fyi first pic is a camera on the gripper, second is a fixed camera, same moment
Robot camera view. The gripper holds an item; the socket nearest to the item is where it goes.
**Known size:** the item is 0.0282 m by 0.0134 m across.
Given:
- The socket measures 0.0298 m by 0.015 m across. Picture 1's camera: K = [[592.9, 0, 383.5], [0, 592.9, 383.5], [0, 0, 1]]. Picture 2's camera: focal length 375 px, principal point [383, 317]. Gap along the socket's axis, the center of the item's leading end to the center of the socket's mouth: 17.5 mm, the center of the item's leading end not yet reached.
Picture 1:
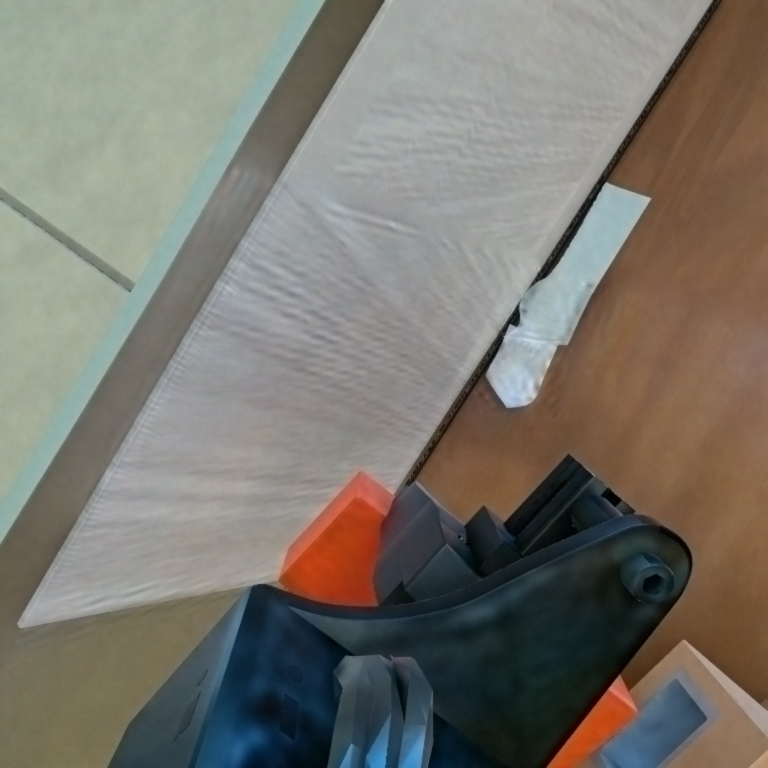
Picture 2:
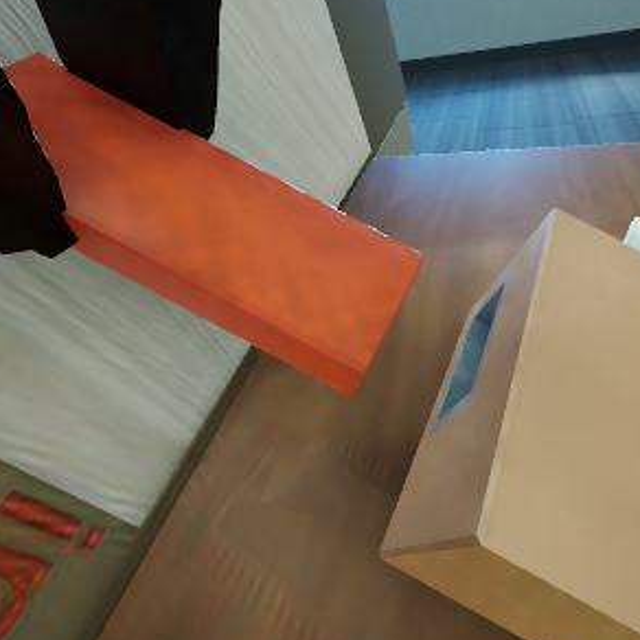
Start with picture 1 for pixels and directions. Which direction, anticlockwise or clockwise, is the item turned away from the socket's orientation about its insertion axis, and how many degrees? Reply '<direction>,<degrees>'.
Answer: clockwise,7
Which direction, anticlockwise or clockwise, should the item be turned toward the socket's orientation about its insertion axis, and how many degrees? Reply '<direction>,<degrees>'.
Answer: anticlockwise,7
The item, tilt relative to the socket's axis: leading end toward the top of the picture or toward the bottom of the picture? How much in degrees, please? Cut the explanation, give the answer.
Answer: up, 1°
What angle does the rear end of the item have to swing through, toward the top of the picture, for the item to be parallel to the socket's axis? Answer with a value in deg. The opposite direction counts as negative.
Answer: +1
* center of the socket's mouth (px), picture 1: [650, 736]
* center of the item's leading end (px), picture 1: [588, 726]
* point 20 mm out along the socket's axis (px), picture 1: [597, 693]
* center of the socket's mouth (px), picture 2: [472, 348]
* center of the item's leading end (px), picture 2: [389, 325]
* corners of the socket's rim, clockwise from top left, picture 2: [505, 280], [470, 392], [437, 420], [473, 318]
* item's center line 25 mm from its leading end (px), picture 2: [275, 264]
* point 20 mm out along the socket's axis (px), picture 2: [388, 302]
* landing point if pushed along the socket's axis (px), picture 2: [470, 368]
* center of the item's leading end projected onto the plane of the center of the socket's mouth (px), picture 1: [635, 764]
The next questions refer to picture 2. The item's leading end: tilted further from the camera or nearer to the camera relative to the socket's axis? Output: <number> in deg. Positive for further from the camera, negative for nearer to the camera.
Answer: +1
